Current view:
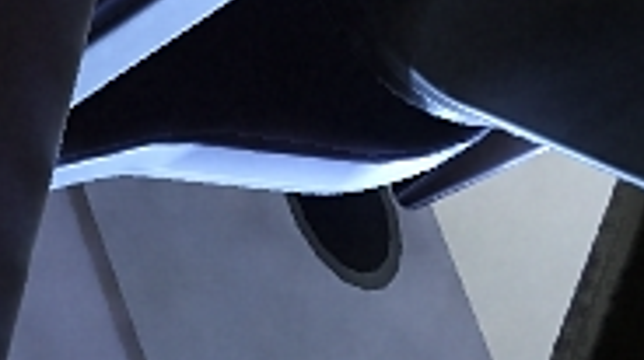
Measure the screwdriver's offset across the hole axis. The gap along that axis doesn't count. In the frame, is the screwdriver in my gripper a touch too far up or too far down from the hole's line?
down
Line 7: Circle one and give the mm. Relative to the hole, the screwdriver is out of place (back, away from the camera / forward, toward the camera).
Back, away from the camera, 4 mm
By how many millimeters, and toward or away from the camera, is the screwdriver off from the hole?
4 mm away from the camera.
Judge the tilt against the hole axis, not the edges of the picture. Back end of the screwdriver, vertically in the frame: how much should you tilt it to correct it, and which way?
6°, down
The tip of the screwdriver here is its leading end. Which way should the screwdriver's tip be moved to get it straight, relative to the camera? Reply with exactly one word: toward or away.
toward
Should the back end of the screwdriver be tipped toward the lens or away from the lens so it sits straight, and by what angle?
Away from the lens, 6°
